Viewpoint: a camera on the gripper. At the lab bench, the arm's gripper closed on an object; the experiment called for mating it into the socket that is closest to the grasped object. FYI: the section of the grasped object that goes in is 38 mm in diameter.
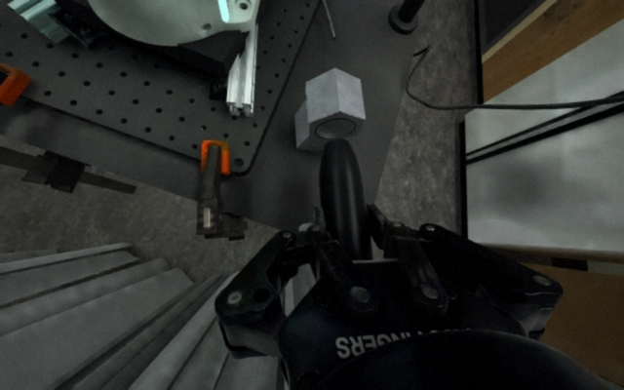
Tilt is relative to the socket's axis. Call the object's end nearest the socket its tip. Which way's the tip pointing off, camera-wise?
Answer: Away from the camera.
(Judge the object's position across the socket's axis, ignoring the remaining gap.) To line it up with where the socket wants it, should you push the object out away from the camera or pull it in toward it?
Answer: Push out
